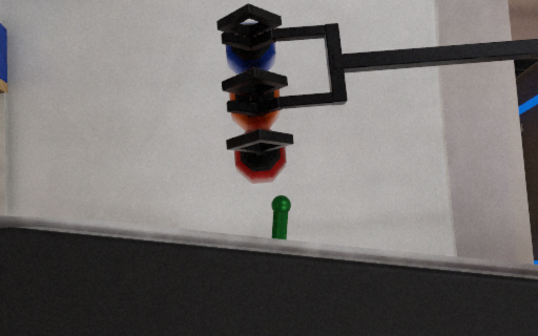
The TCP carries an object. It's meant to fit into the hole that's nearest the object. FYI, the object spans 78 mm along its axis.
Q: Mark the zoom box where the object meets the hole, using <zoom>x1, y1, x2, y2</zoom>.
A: <zoom>130, 70, 360, 300</zoom>
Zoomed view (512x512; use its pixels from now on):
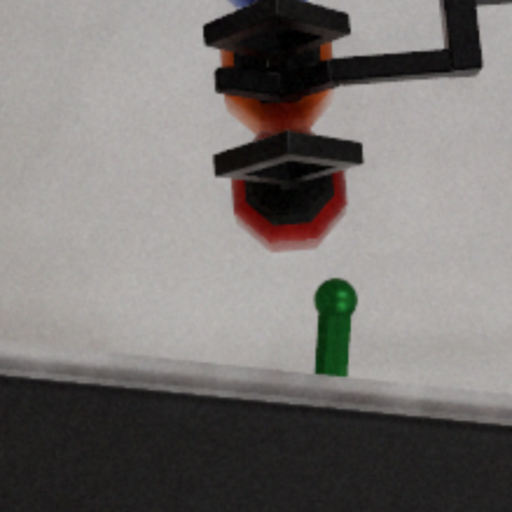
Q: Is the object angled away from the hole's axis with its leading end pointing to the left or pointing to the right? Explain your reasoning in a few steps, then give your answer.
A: Leading end at (337, 278)
10 mm back along its center line: (331, 359)
If it were straight, that would be at (344, 359)
The difference has a component of 13.0 px to the left
At about 8.19 px/mm, that's 13.0 / 8.19 = 1.6 mm
Its back end leans asin(1.6 / 10) = 9° that way, so its leading end points to the right
So: Right
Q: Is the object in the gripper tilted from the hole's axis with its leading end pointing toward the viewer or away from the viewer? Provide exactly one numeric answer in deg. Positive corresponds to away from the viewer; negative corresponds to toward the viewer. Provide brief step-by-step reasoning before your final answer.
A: If it were straight, the object would be seen about 83° from end-on
It's seen about 93° from end-on
Its back end leans 93 - 83 = 10° away from the viewer, so its leading end points toward the viewer
So: -10
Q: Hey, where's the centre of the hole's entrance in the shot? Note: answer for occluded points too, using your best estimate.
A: (277, 40)
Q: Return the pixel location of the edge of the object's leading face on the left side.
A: (317, 276)
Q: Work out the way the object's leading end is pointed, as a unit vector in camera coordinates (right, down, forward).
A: [0.07, -1.00, 0.00]
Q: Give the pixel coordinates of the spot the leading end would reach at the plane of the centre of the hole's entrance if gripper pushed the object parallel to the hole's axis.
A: (313, 31)
